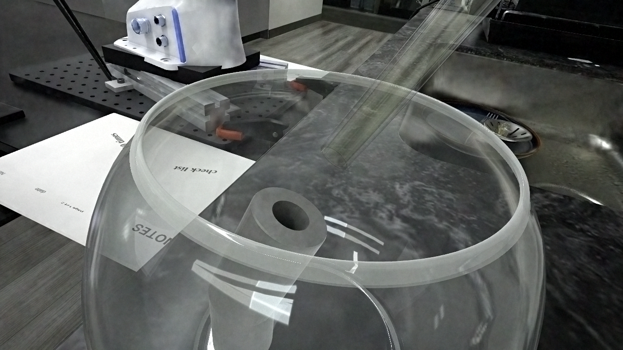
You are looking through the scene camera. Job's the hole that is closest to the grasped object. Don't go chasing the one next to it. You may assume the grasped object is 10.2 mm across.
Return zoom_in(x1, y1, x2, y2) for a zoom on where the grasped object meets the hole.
zoom_in(200, 0, 460, 260)
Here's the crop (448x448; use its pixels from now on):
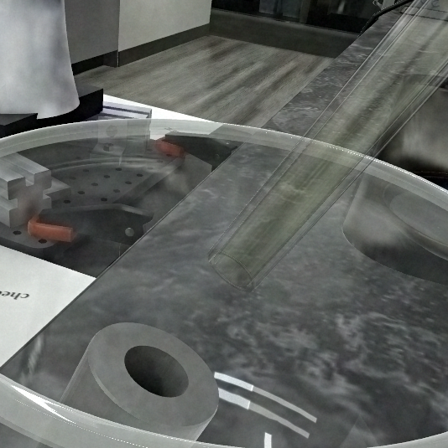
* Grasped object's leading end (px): (231, 271)
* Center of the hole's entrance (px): (157, 370)
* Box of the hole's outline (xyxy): [124, 345, 188, 397]
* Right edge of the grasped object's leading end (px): (254, 289)
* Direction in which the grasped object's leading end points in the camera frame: [-0.56, 0.67, 0.49]
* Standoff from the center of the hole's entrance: 19.0 mm
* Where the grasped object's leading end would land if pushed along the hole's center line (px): (181, 350)
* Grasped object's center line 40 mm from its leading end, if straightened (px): (374, 44)
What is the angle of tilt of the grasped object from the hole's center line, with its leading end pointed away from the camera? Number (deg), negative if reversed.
0.2
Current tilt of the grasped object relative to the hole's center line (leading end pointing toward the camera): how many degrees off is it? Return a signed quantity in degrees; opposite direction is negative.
-0.2
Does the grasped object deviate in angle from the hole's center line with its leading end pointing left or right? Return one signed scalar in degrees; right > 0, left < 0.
-7.8
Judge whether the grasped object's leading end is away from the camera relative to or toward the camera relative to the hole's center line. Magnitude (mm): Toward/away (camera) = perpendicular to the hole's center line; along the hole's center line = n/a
Away, 9.3 mm
